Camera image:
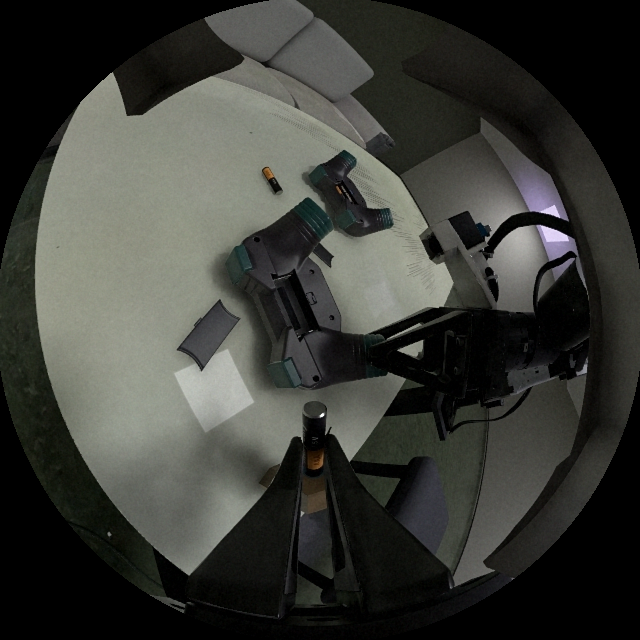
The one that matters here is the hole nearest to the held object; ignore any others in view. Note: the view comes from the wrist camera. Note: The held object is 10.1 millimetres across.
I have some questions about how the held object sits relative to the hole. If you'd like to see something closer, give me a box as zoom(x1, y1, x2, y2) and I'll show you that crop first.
zoom(260, 400, 360, 500)
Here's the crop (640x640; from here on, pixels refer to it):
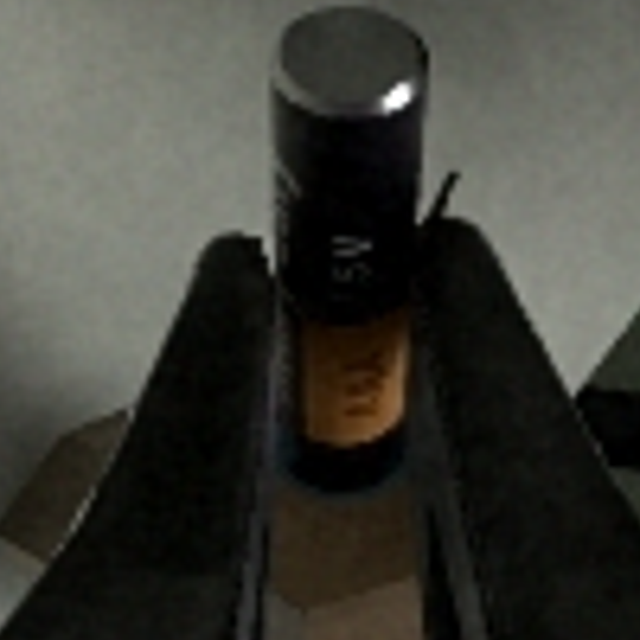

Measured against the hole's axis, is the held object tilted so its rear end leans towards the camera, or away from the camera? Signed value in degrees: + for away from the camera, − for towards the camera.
0

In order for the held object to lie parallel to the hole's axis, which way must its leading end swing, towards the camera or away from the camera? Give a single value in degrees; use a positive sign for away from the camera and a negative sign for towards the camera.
0

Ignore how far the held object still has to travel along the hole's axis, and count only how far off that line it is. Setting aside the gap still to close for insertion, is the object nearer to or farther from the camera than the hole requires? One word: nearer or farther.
farther

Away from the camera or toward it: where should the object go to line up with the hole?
Toward it
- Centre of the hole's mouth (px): (341, 439)
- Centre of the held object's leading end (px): (341, 415)
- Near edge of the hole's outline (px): (339, 493)
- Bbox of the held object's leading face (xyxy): [281, 369, 400, 464]
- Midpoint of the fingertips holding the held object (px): (341, 277)
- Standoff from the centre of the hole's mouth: 1 mm
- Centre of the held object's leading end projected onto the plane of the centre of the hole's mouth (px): (340, 423)
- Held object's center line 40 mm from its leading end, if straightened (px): (354, 98)
